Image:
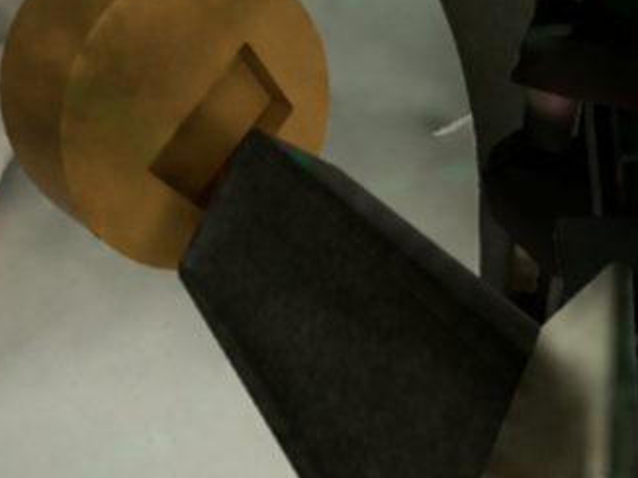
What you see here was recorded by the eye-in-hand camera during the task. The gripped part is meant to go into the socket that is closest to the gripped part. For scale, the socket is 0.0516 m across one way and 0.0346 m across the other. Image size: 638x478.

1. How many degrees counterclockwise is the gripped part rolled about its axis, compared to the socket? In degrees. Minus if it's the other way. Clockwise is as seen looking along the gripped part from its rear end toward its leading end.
19

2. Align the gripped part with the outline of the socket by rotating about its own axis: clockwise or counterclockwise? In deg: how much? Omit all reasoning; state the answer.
Clockwise, 19°

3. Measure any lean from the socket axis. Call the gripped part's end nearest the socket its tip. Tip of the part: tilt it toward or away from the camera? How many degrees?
Toward, 14°

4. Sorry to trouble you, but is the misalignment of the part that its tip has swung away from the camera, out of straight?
Yes

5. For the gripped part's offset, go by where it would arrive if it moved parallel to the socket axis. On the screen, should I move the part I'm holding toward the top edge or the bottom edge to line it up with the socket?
top

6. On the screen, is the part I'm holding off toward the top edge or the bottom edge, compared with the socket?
bottom

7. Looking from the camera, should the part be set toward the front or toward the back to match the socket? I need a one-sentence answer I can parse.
It should be set toward the back.

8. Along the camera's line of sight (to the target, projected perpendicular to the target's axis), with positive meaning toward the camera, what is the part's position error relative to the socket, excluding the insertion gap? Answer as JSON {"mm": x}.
{"mm": 6.3}

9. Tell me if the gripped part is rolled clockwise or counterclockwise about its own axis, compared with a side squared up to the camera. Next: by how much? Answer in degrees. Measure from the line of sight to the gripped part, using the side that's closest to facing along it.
Counterclockwise, 26°

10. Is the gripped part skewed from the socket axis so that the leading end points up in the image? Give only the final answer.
Yes

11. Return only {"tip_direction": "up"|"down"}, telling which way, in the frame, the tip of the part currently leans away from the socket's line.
{"tip_direction": "up"}
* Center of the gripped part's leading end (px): (256, 213)
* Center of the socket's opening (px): (229, 135)
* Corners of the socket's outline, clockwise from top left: (246, 39), (294, 108), (214, 218), (145, 169)
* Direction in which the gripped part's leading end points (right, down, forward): [-0.61, -0.53, 0.59]
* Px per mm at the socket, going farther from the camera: 2.3

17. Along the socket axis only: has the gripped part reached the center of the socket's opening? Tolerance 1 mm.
No
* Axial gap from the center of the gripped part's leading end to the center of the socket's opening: 31.1 mm
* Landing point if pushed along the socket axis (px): (190, 175)
